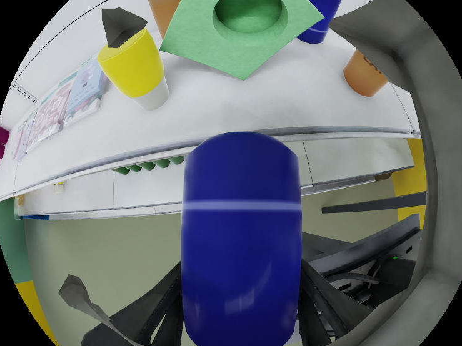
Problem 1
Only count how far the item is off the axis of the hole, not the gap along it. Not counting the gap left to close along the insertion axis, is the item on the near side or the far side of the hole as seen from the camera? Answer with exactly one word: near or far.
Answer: far
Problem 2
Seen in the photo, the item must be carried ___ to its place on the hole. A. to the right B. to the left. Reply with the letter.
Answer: A
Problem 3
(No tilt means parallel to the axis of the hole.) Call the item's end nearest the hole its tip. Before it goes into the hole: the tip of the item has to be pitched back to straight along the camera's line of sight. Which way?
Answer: Toward the lens
